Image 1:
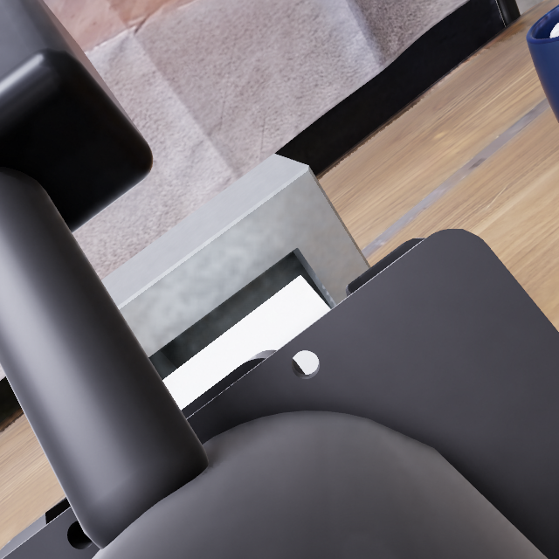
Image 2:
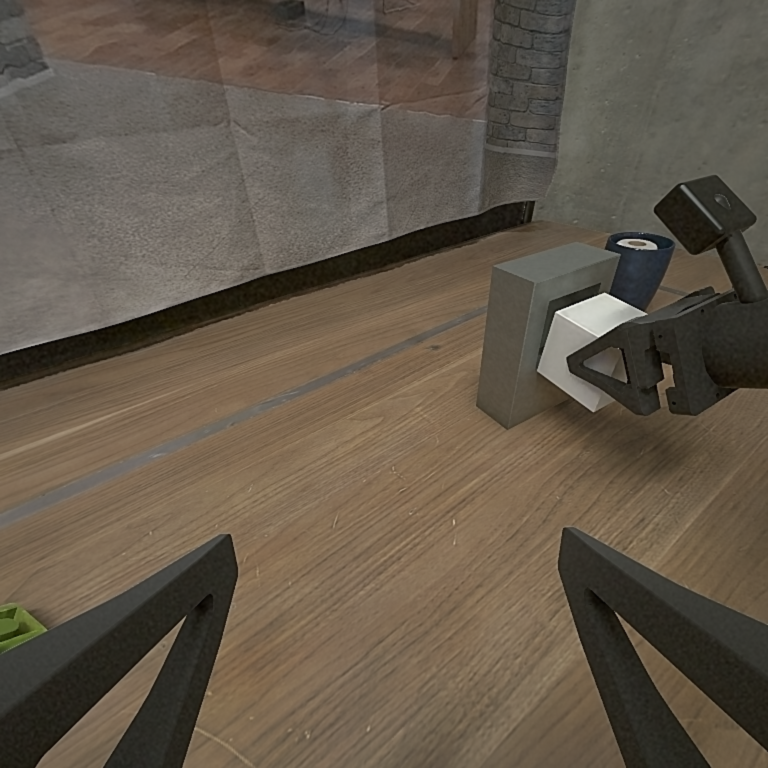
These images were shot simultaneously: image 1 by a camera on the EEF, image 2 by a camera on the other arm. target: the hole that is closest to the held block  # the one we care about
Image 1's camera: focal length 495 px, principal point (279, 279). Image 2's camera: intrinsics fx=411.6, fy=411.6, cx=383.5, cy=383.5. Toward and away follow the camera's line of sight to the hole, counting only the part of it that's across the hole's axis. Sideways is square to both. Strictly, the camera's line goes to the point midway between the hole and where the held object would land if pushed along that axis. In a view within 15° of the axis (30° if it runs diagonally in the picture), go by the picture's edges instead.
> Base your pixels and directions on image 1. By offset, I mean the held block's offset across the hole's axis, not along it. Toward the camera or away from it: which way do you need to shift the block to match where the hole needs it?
Toward

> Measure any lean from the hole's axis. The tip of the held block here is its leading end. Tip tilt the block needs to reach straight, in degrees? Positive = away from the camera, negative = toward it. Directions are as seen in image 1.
+6°

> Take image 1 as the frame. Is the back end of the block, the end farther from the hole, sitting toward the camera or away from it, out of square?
Away from it

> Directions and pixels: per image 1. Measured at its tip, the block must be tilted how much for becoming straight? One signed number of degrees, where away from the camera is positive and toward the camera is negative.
+6°
